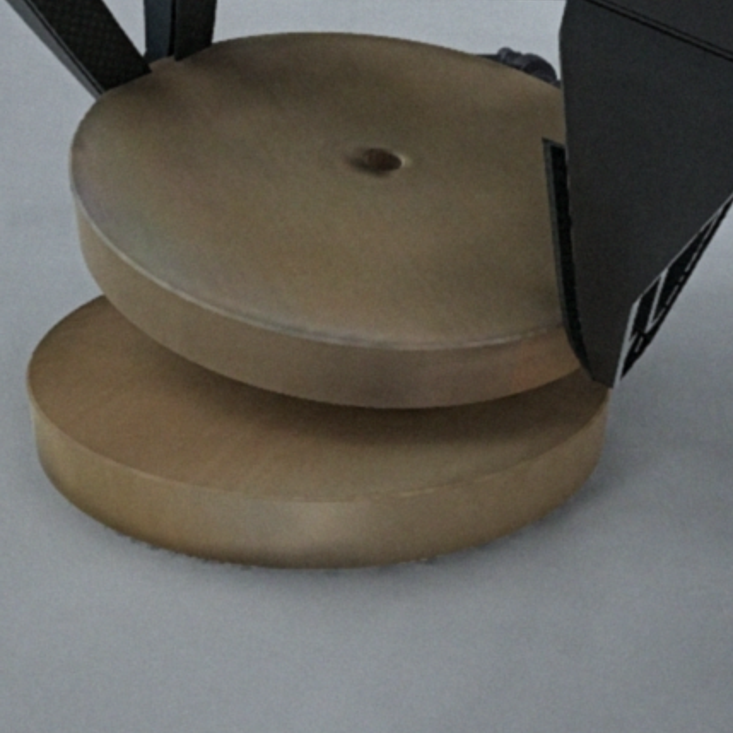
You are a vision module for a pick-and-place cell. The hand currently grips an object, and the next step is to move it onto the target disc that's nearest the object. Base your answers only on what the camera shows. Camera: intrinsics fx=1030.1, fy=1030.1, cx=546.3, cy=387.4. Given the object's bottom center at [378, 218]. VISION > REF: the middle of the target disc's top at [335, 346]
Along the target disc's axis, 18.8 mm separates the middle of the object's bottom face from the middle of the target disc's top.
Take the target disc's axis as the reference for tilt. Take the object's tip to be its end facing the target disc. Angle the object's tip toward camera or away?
toward
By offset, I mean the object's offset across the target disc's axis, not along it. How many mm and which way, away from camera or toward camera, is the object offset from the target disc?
10 mm away from the camera.
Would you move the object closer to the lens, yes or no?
Yes
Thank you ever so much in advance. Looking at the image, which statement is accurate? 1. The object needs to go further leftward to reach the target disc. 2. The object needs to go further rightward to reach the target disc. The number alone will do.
1
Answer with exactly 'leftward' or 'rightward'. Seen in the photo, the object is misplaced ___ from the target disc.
rightward
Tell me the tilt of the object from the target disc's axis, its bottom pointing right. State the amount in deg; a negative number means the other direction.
-2
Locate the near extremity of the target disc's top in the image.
[326, 499]
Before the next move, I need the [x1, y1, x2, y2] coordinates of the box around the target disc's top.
[24, 252, 612, 498]
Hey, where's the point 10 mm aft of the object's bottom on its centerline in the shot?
[383, 165]
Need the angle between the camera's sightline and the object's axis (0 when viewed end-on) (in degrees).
57°
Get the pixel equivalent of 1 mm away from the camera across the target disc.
2.6
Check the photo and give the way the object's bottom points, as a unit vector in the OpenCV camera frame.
[-0.18, 0.73, 0.66]
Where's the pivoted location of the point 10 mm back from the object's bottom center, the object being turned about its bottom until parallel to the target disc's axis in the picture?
[380, 158]
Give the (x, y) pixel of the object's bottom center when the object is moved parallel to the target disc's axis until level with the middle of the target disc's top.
[376, 323]
